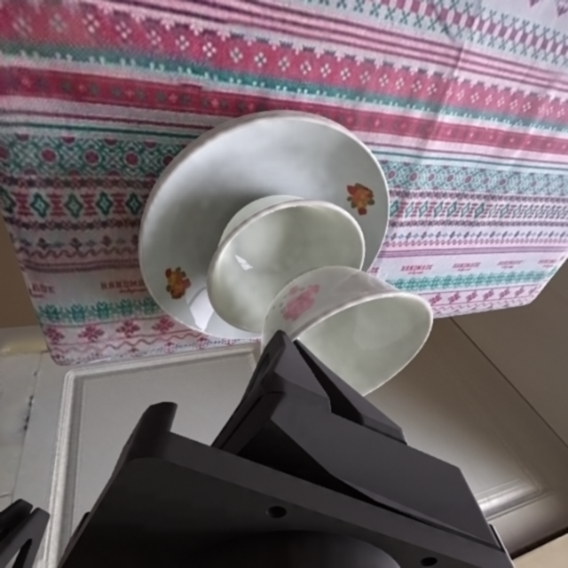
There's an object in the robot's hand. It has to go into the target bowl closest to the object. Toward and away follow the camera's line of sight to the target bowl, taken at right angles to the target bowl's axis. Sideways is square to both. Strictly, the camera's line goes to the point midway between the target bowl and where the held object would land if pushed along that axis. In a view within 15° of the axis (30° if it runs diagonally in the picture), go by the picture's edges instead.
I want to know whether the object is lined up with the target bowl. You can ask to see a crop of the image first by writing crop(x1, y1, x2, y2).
crop(130, 110, 410, 390)
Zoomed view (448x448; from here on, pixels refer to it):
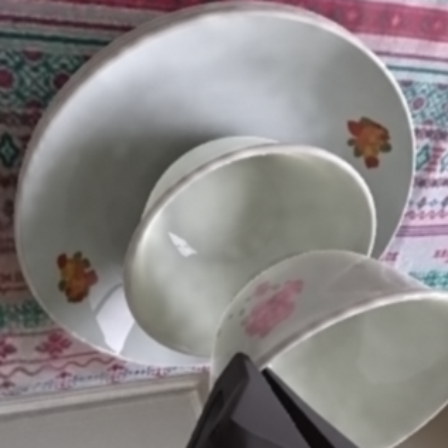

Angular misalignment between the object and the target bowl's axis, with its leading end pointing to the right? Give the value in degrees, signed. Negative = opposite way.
-1

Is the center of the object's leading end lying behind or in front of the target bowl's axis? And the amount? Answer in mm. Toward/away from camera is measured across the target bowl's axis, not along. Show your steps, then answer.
Leading end at [288, 300], target bowl at [257, 266]
Gap along the axis ≈ 11.0 mm
Pushed straight in, it lands at [278, 283]
Its miss has a component of 25.3 px away from the viewer
Scale that way ≈ 1.68 px/mm
Offset = 25.3 / 1.68 = 15.1 mm
Answer: 15.1 mm behind

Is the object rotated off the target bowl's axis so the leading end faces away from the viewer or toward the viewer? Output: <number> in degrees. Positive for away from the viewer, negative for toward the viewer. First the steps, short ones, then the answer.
If it were straight, the object would be seen about 49° from end-on
It's seen about 53° from end-on
Its tail end leans 53 - 49 = 4° away from the viewer, so its leading end points toward the viewer
Answer: -4
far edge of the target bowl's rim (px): [295, 334]
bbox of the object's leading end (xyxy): [227, 249, 346, 344]
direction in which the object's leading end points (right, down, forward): [-0.36, -0.66, 0.66]
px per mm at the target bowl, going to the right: 2.4
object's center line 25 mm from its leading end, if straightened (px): [312, 343]
